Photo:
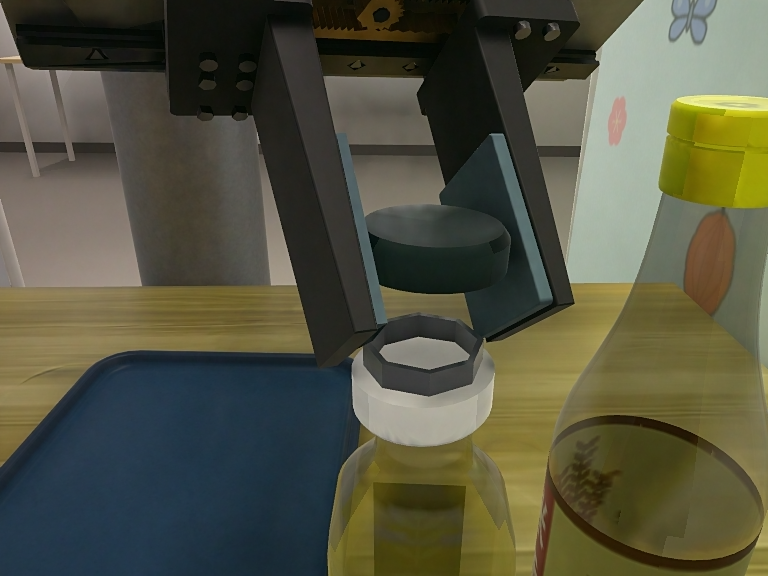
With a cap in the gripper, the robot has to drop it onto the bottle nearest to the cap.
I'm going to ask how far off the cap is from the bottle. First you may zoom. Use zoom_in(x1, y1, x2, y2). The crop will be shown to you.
zoom_in(250, 150, 540, 440)
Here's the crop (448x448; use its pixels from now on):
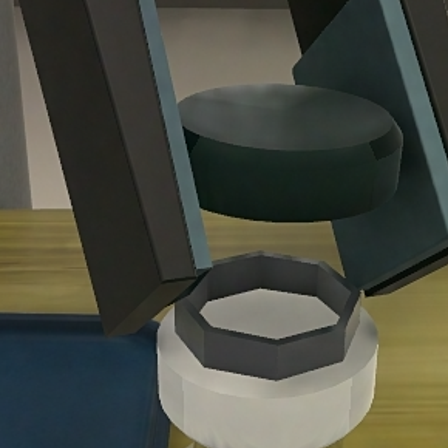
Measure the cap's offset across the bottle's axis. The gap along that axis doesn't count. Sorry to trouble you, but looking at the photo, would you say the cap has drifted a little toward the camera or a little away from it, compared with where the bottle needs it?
toward
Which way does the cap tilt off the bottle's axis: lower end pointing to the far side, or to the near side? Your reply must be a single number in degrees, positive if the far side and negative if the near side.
-1.2
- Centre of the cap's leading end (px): (277, 177)
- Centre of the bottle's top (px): (268, 293)
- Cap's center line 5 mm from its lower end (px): (280, 142)
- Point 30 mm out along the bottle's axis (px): (274, 94)
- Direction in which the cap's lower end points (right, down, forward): [-0.06, 0.91, 0.41]
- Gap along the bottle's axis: 19 mm
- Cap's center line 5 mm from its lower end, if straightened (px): (278, 142)
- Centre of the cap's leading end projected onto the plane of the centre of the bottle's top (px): (273, 300)
